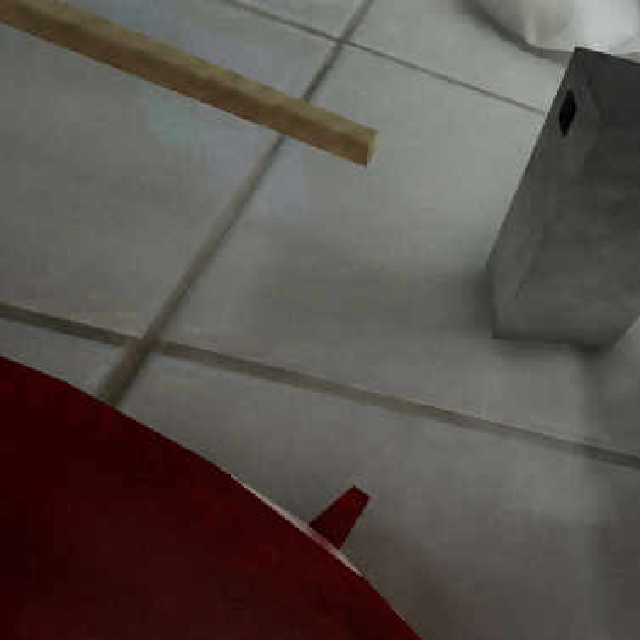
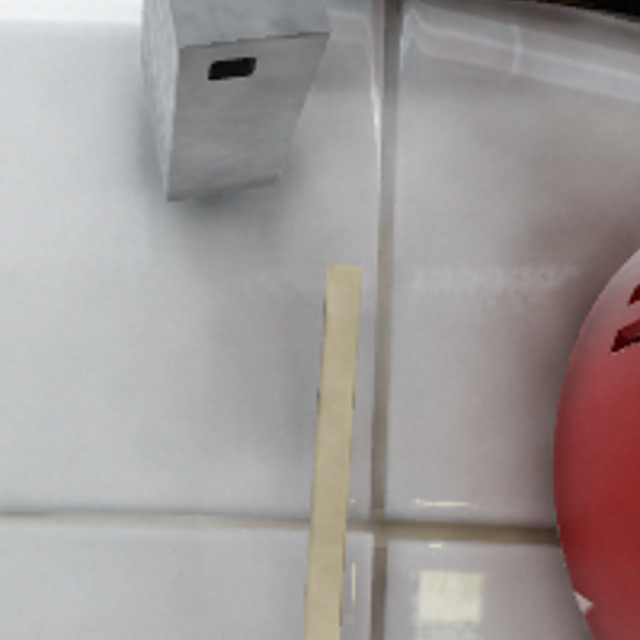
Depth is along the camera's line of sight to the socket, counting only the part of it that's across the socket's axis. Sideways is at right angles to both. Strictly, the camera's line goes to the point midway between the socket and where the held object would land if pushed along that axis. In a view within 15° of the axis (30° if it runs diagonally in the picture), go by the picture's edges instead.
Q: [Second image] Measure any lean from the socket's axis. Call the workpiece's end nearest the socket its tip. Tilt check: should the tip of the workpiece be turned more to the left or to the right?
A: left
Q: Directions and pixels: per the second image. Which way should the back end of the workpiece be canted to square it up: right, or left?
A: It should be canted right.
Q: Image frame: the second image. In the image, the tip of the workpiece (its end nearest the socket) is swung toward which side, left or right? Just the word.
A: right
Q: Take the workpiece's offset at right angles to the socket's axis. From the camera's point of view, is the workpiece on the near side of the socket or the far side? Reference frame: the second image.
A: The far side.
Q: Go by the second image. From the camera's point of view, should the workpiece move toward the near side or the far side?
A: Toward the near side.
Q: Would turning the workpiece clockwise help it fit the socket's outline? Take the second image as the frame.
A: Yes.
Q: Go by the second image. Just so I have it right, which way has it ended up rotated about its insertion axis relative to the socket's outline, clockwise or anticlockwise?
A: Anticlockwise
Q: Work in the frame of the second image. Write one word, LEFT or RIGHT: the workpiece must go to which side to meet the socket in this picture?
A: LEFT
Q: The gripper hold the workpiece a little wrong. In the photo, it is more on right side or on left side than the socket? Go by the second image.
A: Right side
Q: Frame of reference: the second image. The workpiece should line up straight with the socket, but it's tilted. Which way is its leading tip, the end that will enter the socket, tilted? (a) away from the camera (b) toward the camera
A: a
